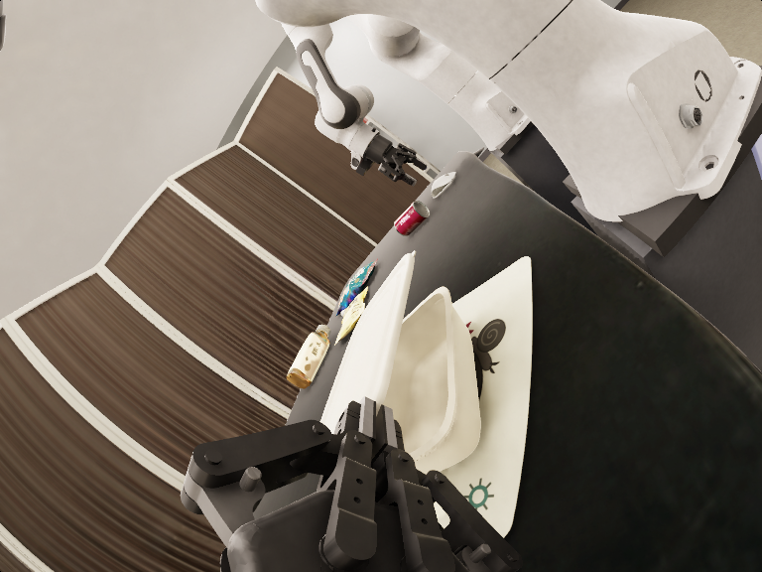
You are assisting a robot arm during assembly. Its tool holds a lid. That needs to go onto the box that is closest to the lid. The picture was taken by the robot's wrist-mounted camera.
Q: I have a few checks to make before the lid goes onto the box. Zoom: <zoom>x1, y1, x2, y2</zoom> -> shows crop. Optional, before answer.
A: <zoom>150, 120, 570, 540</zoom>
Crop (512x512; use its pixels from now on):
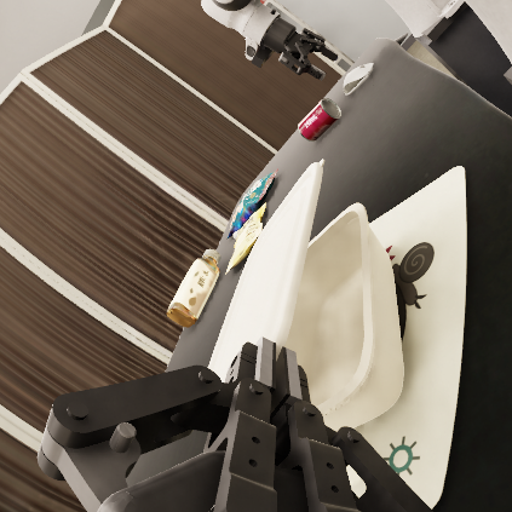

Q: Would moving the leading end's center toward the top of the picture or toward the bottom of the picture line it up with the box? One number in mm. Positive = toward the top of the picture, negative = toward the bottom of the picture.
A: 2.1

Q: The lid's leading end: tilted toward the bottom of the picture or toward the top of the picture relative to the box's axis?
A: Up

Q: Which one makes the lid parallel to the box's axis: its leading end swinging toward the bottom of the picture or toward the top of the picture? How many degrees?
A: Down, 7 degrees

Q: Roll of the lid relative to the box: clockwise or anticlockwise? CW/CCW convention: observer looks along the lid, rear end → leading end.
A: Clockwise

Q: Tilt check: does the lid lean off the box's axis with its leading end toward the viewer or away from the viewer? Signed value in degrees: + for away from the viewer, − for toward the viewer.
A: -5

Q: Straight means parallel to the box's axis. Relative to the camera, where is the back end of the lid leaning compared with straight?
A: Away from the camera
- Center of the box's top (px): (306, 311)
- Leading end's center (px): (265, 288)
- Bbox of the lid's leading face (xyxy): [193, 149, 330, 435]
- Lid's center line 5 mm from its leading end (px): (258, 284)
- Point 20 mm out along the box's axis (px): (284, 296)
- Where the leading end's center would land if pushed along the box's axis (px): (304, 313)
